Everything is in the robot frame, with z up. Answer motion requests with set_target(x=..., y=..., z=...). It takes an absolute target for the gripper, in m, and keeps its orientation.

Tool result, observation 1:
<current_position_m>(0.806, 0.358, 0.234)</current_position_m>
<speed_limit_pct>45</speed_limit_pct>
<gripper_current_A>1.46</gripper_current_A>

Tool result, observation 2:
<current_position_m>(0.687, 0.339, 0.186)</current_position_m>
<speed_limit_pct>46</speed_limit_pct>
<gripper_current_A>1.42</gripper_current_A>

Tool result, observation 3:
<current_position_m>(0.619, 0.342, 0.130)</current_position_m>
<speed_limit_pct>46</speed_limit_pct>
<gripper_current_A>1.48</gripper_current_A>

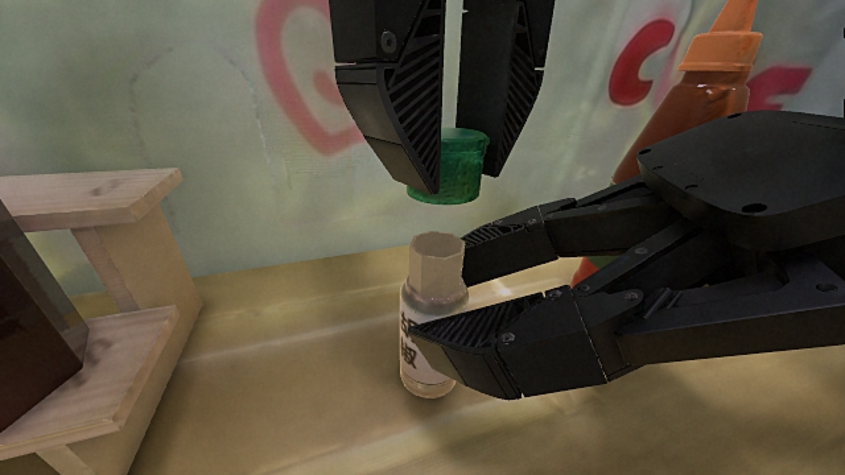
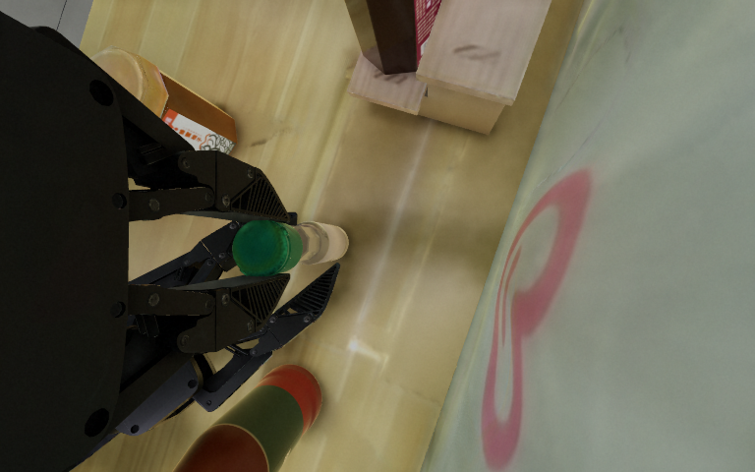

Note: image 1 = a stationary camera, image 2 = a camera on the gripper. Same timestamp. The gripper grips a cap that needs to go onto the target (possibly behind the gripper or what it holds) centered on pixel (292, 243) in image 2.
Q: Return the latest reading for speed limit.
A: 46%

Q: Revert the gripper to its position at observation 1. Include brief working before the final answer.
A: Now at (0.619, 0.342, 0.130)
Move by (0.187, 0.016, 0.104)
x: 0.619 + 0.187 = 0.806
y: 0.342 + 0.016 = 0.358
z: 0.130 + 0.104 = 0.234
So: set_target(x=0.806, y=0.358, z=0.234)
